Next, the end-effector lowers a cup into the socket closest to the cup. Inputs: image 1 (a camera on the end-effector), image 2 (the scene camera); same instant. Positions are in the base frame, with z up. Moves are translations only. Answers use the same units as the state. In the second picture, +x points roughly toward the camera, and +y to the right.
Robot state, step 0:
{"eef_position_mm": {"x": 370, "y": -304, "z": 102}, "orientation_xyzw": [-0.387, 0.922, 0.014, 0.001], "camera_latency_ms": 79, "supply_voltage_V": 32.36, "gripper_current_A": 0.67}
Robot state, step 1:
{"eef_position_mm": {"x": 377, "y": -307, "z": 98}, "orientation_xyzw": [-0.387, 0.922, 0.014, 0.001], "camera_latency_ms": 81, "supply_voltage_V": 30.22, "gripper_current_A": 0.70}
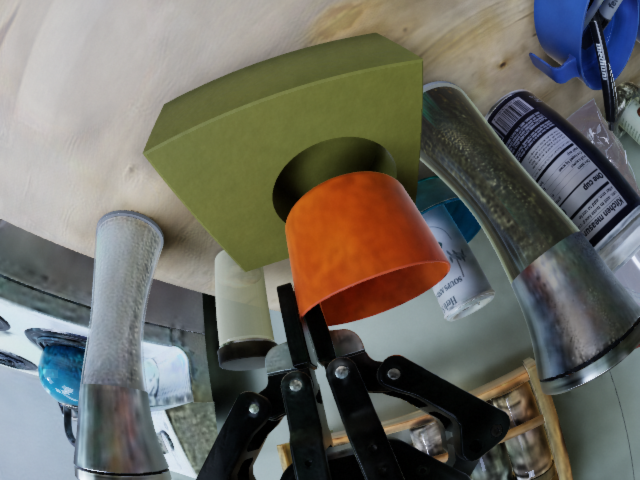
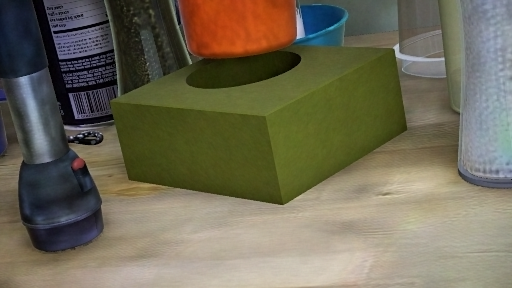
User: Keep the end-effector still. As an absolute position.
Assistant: {"x": 377, "y": -307, "z": 98}
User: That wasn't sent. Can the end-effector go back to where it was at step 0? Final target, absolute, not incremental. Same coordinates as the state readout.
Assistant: {"x": 370, "y": -304, "z": 102}
